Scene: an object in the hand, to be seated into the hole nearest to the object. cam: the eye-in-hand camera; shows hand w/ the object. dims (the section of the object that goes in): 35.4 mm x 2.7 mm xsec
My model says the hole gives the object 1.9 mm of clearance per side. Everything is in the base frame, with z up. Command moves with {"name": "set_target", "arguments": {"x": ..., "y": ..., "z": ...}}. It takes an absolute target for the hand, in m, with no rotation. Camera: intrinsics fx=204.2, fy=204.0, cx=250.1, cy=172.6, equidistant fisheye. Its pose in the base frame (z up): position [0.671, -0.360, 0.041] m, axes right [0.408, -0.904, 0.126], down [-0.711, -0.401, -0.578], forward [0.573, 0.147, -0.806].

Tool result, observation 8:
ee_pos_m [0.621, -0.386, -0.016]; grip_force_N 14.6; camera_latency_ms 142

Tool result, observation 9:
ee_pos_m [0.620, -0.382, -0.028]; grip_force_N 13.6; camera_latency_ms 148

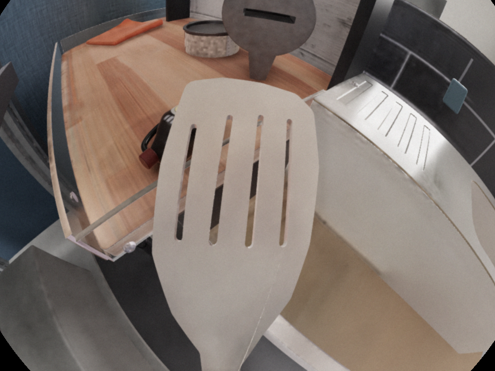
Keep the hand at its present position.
{"name": "set_target", "arguments": {"x": 0.620, "y": -0.382, "z": -0.028}}
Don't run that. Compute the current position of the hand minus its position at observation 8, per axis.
[-0.001, 0.004, -0.012]
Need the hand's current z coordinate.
-0.028 m
